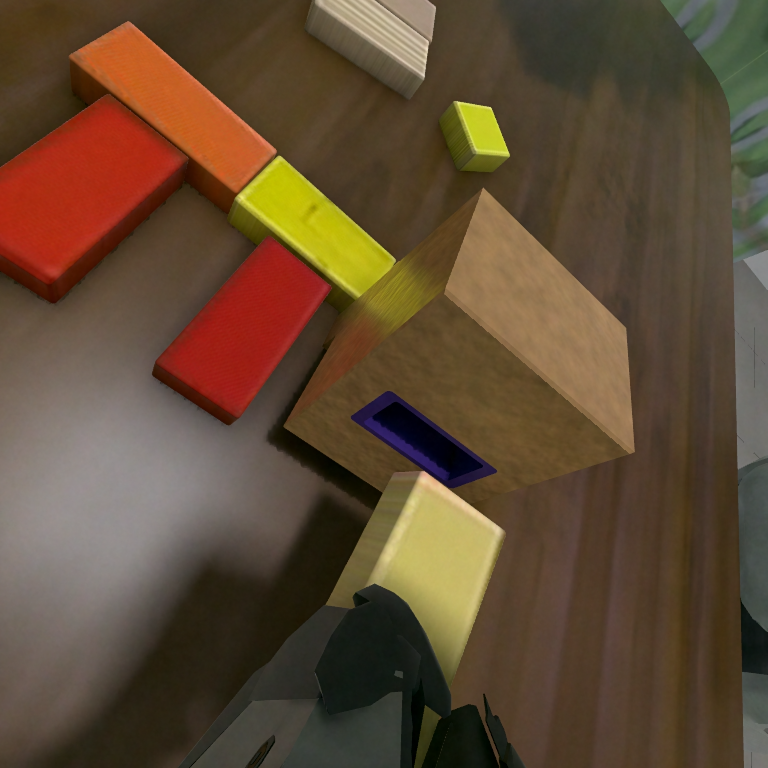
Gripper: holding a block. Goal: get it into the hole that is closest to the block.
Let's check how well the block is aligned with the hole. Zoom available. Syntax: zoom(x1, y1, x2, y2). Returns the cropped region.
zoom(310, 330, 610, 630)
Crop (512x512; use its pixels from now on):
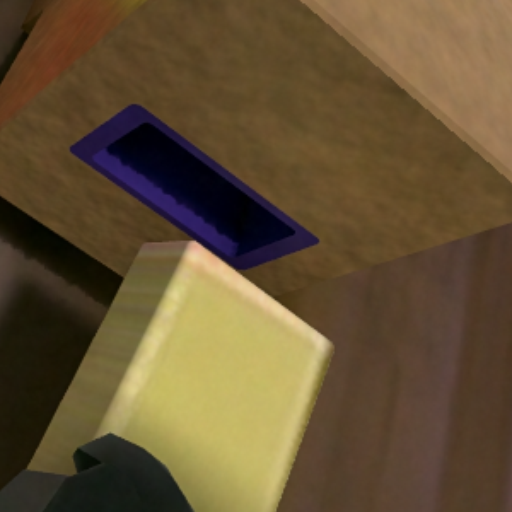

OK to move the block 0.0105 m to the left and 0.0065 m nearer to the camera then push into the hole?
Not yet. Tilt the block's rear end 9 degrees to the right and 13 degrees nearer to the camera, pivoting on its leading end. Then make that move, and push it straight in.

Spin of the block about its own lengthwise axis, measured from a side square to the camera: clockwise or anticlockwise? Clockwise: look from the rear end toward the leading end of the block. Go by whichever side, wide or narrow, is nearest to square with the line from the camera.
clockwise
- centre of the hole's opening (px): (192, 195)
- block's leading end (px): (238, 291)
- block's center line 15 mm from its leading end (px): (197, 386)
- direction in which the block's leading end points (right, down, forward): [0.45, -0.78, 0.43]
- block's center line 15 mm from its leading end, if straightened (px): (216, 387)
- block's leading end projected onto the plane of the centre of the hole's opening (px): (252, 236)
